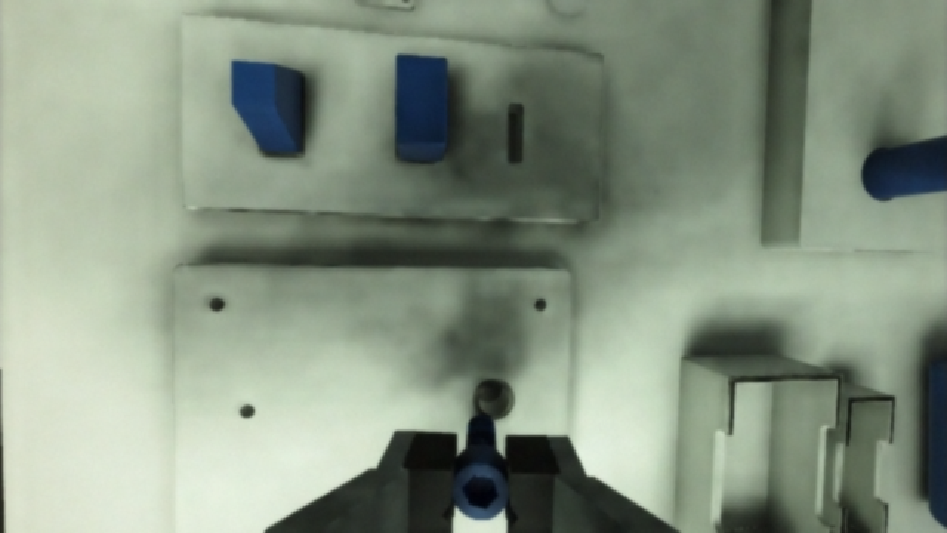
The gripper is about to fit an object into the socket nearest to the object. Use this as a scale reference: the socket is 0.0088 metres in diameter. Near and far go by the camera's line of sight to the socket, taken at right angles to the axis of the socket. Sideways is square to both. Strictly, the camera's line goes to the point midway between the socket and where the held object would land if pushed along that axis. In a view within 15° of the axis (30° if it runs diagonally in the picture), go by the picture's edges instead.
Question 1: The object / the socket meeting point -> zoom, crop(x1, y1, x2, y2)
crop(410, 360, 560, 510)
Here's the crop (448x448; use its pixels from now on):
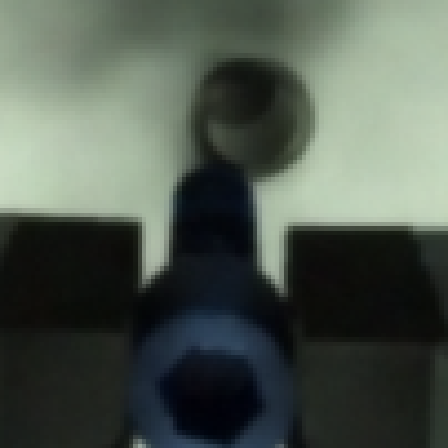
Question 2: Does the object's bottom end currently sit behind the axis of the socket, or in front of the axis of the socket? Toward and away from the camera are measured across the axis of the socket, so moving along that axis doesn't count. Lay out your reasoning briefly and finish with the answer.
Leading end at [213, 202], socket at [253, 123]
Gap along the axis ≈ 2.2 mm
Pushed straight in, it lands at [210, 191]
Its miss has a component of 45.7 px away from the viewer
Scale that way ≈ 9.65 px/mm
Offset = 45.7 / 9.65 = 4.7 mm
So: behind
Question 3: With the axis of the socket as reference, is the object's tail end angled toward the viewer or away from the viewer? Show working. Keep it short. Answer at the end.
Leading end at [213, 202]
20 mm back along its center line: [210, 326]
If it were straight, that would be at [252, 325]
The difference has a component of 14.5 px toward the viewer
At about 12.06 px/mm, that's 14.5 / 12.06 = 1.2 mm
Its tail end leans asin(1.2 / 20) = 3° that way, so its leading end points away from the viewer
So: toward
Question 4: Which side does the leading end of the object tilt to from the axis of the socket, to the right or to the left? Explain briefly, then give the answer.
Leading end at [213, 202]
20 mm back along its center line: [210, 326]
If it were straight, that would be at [252, 325]
The difference has a component of 40.0 px to the left
At about 12.84 px/mm, that's 40.0 / 12.84 = 3.1 mm
Its tail end leans asin(3.1 / 20) = 9° that way, so its leading end points to the right
So: right
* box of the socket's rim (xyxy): [209, 79, 296, 167]
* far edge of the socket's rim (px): [268, 163]
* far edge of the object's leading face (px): [228, 241]
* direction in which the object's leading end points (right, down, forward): [0.04, -0.04, 1.00]
